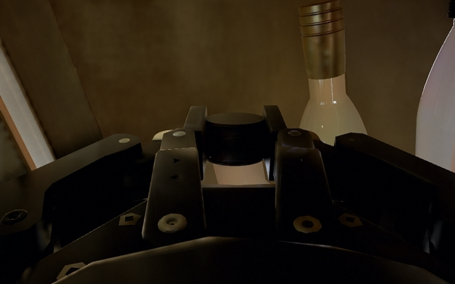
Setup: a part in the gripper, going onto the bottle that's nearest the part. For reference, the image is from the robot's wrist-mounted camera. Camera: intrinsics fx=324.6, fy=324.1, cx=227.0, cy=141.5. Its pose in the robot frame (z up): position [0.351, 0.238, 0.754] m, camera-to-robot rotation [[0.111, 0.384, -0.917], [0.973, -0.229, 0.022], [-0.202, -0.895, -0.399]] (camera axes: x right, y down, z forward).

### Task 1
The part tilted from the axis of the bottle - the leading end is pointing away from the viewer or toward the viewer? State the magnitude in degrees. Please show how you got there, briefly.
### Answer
If it were straight, the part would be seen about 64° from end-on
It's seen about 72° from end-on
Its tail end leans 72 - 64 = 8° away from the viewer, so its leading end points toward the viewer
Answer: 8° toward

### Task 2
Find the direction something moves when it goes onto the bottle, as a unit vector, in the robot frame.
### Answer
[0.00, 0.00, -1.00]

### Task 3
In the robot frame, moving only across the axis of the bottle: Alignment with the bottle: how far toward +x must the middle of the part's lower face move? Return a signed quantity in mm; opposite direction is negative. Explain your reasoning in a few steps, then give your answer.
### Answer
Move to the right ≈ 0.7 mm, along [0.04, 1.00, 0.00]
Move away from the viewer ≈ 6.7 mm, along [-1.00, 0.04, 0.00]
x: 0.7 × 0.04 + 6.7 × -1.0 = -6.7 mm
Answer: -6.7

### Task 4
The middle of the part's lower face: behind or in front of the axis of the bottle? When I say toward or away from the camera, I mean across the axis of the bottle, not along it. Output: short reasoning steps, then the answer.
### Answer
Leading end at [234, 156], bottle at [236, 157]
Gap along the axis ≈ 4.2 mm
Pushed straight on, it lands at [236, 163]
Its miss has a component of 6.1 px toward the viewer
Scale that way ≈ 0.9 px/mm
Offset = 6.1 / 0.9 = 6.8 mm
Answer: in front

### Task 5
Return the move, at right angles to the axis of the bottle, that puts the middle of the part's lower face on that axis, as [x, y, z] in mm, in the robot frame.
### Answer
[-6.7, 0.9, 0.0]

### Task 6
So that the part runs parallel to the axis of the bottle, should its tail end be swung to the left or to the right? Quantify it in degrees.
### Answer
12° left

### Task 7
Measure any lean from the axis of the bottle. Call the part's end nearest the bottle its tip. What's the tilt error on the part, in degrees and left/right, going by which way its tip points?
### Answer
12° left
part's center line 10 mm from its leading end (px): [234, 136]
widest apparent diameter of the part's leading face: 61 px
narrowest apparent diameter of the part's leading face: 19 px
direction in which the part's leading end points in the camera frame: [0.01, 0.96, 0.27]
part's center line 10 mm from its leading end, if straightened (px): [230, 137]
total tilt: 14°
